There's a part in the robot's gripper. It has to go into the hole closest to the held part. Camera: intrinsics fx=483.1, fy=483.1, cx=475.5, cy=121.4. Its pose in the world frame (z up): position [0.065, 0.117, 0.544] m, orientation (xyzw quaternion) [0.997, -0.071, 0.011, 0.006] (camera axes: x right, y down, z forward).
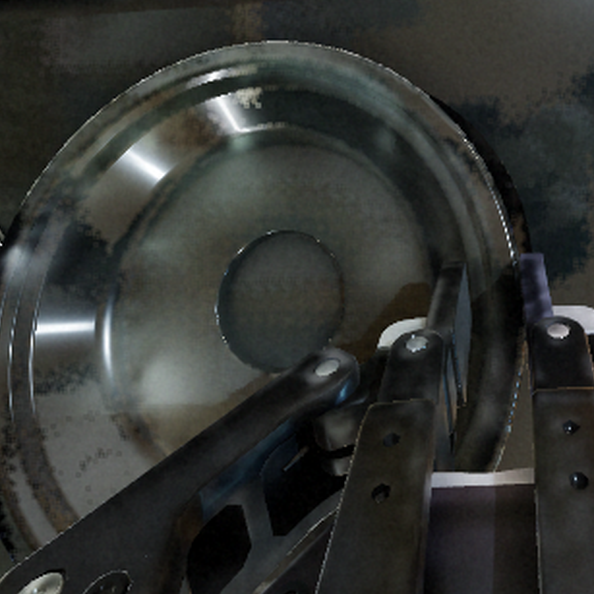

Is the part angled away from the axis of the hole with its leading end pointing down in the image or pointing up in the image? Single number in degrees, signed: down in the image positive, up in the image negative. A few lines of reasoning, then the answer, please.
Leading end at x=286, y=297
30 mm back along its center line: x=243, y=303
If it were straight, that would be at x=252, y=332
The difference has a component of 27.1 px up in the image
At about 3.02 px/mm, that's 27.1 / 3.02 = 9.0 mm
Its rear end leans asin(9.0 / 30) = 17° that way, so its leading end points down in the image
=> 17
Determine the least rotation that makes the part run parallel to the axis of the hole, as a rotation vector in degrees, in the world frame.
[18, 4, 0]
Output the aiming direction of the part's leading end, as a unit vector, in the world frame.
[0.07, -0.31, -0.95]
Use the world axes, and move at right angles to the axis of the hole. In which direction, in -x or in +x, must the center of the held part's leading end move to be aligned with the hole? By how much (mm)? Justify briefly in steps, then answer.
Move right ≈ 13.9 mm, along [0.99, -0.14, 0.00]
Move down in the image ≈ -5.9 mm, along [-0.14, -0.99, 0.00]
x: 13.9 × 0.99 + -5.9 × -0.14 = 14.6 mm
=> 14.6 mm +x
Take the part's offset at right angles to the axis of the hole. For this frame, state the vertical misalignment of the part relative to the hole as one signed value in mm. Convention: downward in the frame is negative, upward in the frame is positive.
-5.9 mm
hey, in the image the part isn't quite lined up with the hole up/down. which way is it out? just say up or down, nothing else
down
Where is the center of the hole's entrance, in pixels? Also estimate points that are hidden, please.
x=334, y=268
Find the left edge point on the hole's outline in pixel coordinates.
x=131, y=269
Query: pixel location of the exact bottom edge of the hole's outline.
x=334, y=466
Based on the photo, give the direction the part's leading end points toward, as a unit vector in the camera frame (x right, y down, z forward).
[0.09, 0.29, 0.95]
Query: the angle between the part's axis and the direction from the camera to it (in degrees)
26
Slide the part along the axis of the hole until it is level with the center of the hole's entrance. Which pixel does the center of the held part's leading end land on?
x=301, y=282
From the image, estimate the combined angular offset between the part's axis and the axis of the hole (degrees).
19
